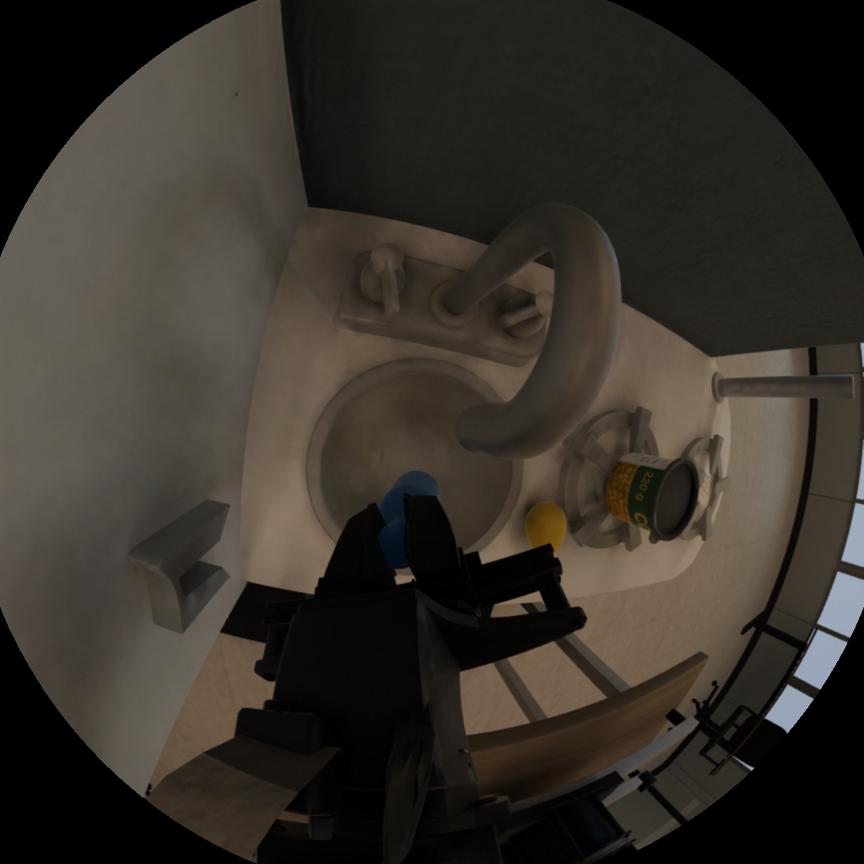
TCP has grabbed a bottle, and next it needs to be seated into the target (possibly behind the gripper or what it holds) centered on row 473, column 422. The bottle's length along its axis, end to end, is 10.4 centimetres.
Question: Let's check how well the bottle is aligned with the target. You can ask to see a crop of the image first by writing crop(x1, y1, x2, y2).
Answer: crop(210, 350, 600, 740)
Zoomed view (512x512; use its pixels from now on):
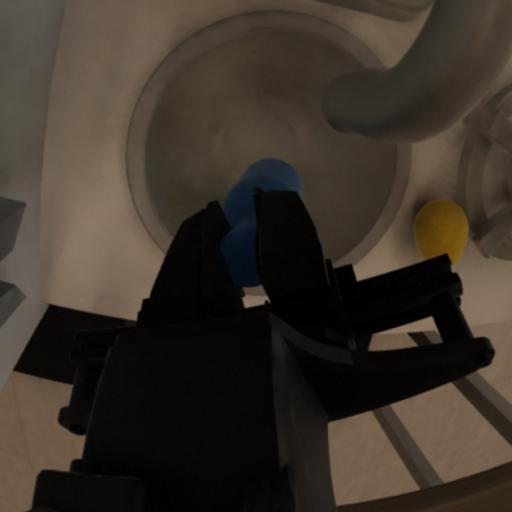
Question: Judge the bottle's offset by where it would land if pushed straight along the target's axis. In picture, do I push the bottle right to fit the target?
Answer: Yes
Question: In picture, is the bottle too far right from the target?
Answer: No
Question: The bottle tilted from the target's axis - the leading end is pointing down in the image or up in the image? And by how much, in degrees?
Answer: 4° down
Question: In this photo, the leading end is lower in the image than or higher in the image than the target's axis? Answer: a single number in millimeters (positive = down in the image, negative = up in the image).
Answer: 12
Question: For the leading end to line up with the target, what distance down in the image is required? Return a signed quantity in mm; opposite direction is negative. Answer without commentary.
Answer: -12
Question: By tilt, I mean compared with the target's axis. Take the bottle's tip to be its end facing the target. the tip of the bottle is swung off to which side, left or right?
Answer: right
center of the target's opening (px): [278, 162]
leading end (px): [271, 188]
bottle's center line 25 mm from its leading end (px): [267, 199]
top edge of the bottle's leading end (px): [271, 157]
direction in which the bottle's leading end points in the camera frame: [0.02, 0.00, 1.00]
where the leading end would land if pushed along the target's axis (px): [268, 185]
